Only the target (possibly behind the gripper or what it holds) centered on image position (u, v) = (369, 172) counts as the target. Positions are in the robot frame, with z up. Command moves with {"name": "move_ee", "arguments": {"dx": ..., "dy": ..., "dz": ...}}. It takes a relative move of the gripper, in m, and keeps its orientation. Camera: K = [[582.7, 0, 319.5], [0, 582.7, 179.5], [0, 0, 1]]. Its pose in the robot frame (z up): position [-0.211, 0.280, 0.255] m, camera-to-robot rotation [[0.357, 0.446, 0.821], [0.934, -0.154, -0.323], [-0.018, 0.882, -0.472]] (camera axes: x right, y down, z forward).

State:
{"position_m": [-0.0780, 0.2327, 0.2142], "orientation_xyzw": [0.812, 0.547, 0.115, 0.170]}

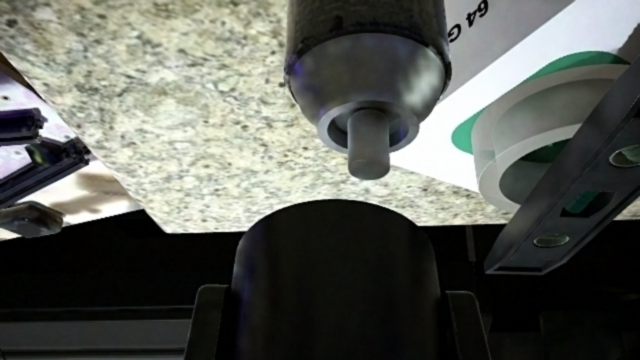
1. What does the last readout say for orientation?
[0.812, 0.547, 0.115, 0.170]
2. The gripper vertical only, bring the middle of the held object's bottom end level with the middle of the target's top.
{"name": "move_ee", "arguments": {"dx": 0.0000, "dy": 0.0000, "dz": -0.0275}}
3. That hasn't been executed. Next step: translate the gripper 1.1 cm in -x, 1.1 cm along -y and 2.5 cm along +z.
{"name": "move_ee", "arguments": {"dx": -0.0110, "dy": -0.0110, "dz": 0.0250}}
